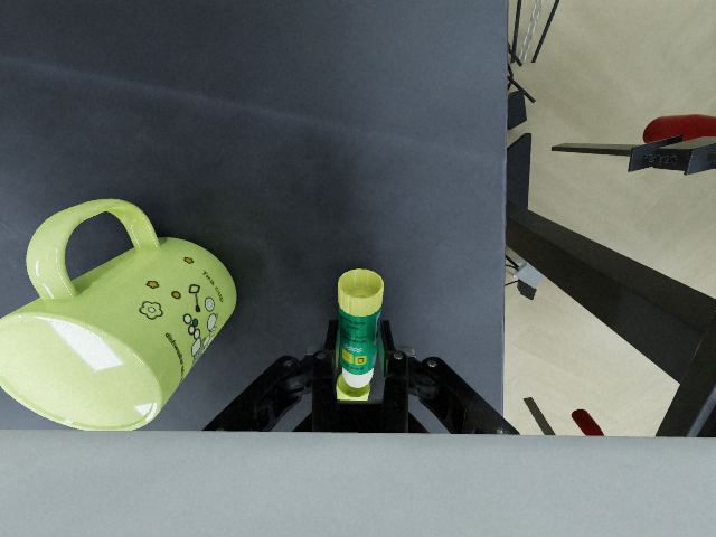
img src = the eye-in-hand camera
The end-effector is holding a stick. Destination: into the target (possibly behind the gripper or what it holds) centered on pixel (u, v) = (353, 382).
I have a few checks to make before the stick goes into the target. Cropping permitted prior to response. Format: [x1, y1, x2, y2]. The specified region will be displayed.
[280, 260, 450, 430]
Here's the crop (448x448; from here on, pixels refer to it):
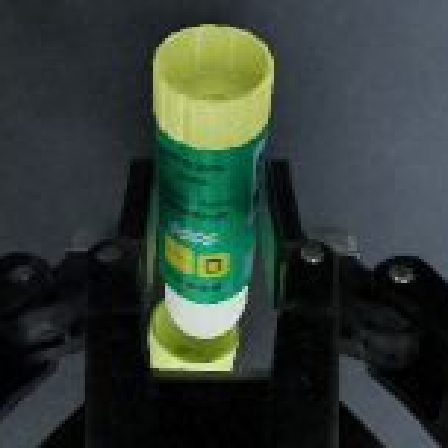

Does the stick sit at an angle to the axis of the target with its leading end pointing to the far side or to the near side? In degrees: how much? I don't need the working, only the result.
far side, 12.6°

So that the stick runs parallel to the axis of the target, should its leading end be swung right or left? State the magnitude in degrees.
left, 5.1°

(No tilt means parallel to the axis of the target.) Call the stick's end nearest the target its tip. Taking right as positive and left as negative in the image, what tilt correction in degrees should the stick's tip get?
-5.1°

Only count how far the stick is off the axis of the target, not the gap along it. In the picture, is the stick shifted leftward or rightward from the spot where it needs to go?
It's shifted rightward.

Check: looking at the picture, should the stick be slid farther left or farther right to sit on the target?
Farther left

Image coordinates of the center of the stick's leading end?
(204,304)

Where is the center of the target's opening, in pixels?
(195,324)

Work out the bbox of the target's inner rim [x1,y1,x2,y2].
[155, 293, 234, 359]

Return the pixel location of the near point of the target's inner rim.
(188,358)

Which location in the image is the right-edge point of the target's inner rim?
(235,333)

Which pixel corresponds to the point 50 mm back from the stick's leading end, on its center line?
(208,212)

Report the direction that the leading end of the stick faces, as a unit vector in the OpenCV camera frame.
[-0.02, 0.79, 0.61]

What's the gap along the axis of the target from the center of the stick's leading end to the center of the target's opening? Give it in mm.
8.5 mm

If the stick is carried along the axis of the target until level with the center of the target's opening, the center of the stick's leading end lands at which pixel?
(201,321)

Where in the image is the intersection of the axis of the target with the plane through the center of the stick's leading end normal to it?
(198,307)

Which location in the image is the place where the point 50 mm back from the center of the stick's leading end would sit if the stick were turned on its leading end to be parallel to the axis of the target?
(227,188)
